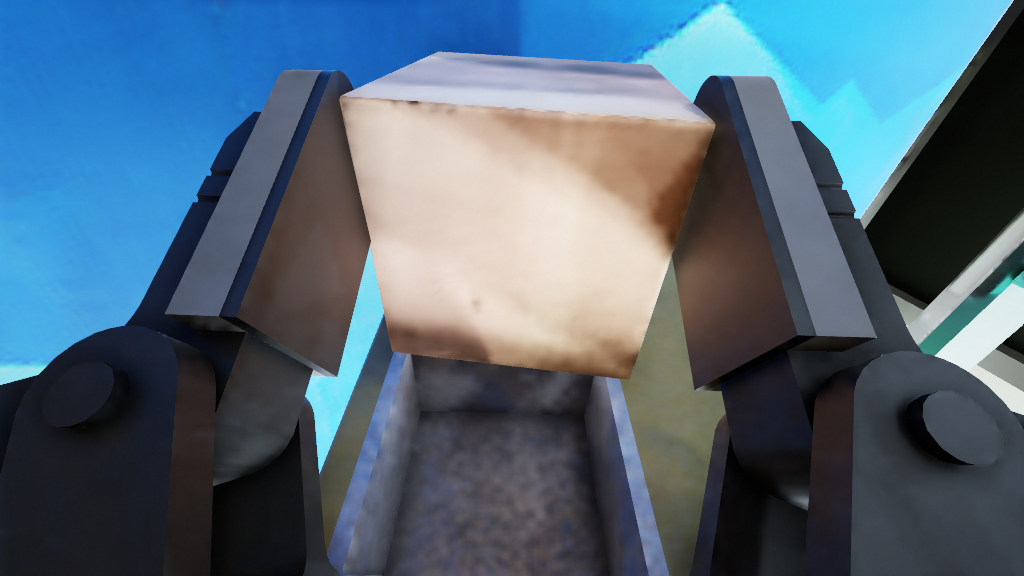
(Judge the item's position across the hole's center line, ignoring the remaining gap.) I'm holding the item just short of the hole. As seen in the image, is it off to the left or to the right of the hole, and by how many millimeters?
To the right, 2.7 mm
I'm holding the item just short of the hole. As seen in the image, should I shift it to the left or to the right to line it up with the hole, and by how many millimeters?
To the left, 2.7 mm
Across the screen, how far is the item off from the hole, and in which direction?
2.7 mm to the right
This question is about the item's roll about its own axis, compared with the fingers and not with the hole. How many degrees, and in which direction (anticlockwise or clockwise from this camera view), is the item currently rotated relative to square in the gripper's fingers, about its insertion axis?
4°, clockwise
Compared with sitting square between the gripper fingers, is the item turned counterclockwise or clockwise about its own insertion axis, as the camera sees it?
Clockwise
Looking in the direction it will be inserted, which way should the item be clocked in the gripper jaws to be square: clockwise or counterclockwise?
Counterclockwise
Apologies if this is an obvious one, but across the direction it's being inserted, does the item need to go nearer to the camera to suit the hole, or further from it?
nearer
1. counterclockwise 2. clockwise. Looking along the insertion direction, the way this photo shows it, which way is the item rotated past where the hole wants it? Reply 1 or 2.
2
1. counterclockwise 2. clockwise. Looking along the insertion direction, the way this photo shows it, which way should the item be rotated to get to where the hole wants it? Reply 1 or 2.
1
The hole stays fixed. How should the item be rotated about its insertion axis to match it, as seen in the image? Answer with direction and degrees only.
counterclockwise 6 degrees
